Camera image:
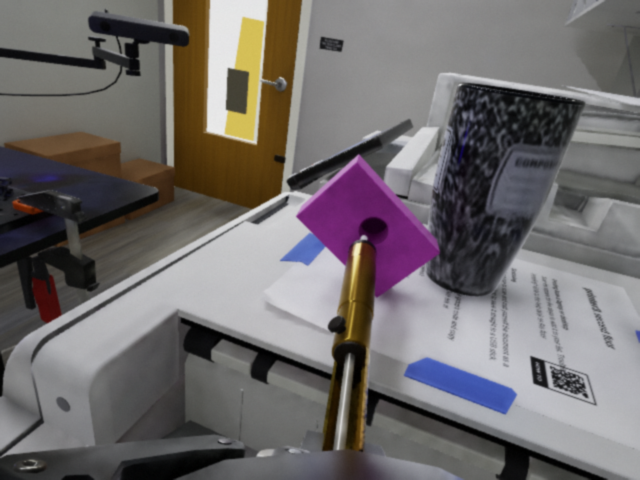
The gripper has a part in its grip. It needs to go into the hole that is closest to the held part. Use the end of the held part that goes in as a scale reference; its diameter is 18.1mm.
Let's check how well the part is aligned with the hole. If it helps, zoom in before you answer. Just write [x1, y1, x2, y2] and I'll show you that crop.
[320, 190, 420, 290]
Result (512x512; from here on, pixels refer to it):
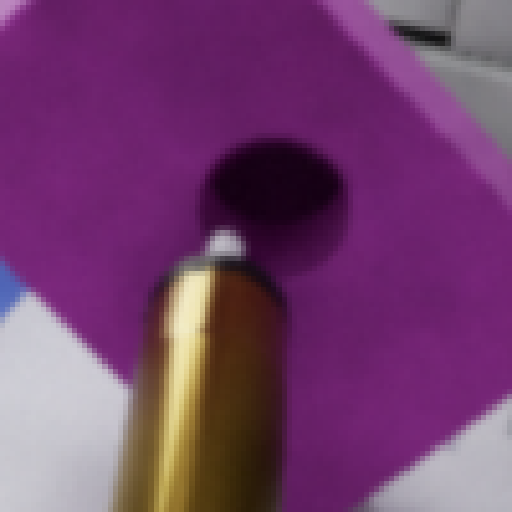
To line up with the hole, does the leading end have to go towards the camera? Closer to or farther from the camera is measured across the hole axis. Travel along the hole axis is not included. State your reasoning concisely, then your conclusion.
Leading end at [225, 247], hole at [273, 210]
Gap along the axis ≈ 0.4 mm
Pushed straight in, it lands at [225, 245]
Its miss has a component of 39.4 px away from the camera
Scale that way ≈ 6.5 px/mm
Offset = 39.4 / 6.5 = 6.1 mm
Answer: yes
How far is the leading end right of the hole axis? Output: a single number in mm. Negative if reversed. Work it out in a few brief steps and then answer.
Leading end at [225, 247], hole at [273, 210]
Gap along the axis ≈ 0.4 mm
Pushed straight in, it lands at [225, 245]
Its miss has a component of 44.0 px left
Scale that way ≈ 7.13 px/mm
Offset = 44.0 / 7.13 = 6.2 mm
Answer: -6.2
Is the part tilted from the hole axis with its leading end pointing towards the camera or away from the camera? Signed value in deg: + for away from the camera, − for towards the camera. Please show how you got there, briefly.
If it were straight, the part would be seen about 24° from end-on
It's seen about 27° from end-on
Its rear end leans 27 - 24 = 3° away from the camera, so its leading end points towards the camera
Answer: -3
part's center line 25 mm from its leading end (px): [215, 332]
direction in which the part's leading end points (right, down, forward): [0.15, -0.45, 0.88]
